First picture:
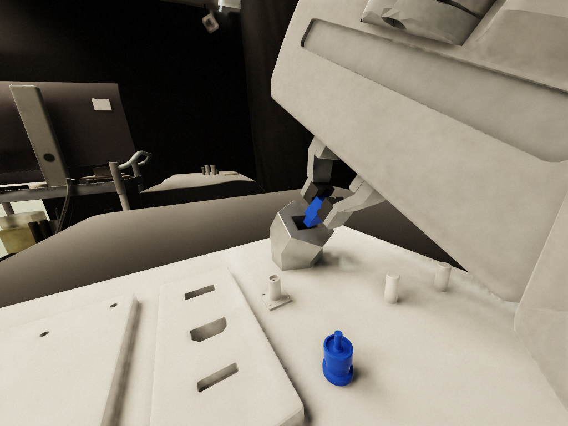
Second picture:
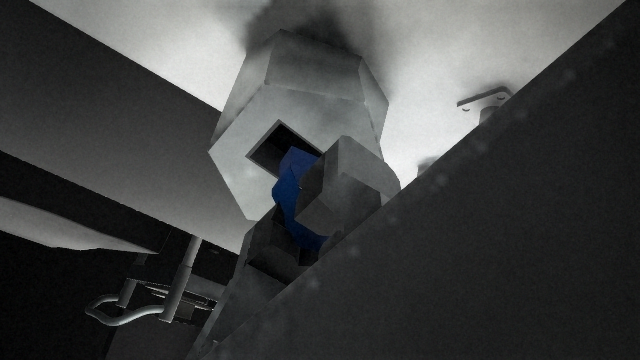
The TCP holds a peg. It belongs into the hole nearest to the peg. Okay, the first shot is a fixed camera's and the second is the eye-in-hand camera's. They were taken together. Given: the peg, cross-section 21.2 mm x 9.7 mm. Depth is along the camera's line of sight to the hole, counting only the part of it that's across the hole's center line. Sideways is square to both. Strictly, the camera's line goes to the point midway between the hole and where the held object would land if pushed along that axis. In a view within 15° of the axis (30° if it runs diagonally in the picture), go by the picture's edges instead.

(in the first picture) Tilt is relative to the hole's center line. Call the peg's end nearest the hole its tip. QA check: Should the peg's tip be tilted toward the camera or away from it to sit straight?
The tip should be tilted 4° toward the camera.
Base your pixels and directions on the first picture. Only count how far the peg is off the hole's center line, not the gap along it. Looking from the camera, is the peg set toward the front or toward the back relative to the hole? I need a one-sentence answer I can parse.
It is set toward the front.
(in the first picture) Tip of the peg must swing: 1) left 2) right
1
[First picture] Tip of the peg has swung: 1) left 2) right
2
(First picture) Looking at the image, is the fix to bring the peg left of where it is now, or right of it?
The fix is to bring it left.
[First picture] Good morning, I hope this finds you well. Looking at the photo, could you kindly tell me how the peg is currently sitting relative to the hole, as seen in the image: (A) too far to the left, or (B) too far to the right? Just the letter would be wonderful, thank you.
B
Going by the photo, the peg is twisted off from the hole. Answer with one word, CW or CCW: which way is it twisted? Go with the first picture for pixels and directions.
CCW
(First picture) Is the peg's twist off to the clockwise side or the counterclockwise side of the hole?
counterclockwise
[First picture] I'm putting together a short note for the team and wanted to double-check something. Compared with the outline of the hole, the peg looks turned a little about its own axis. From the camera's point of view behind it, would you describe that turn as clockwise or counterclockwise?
Counterclockwise
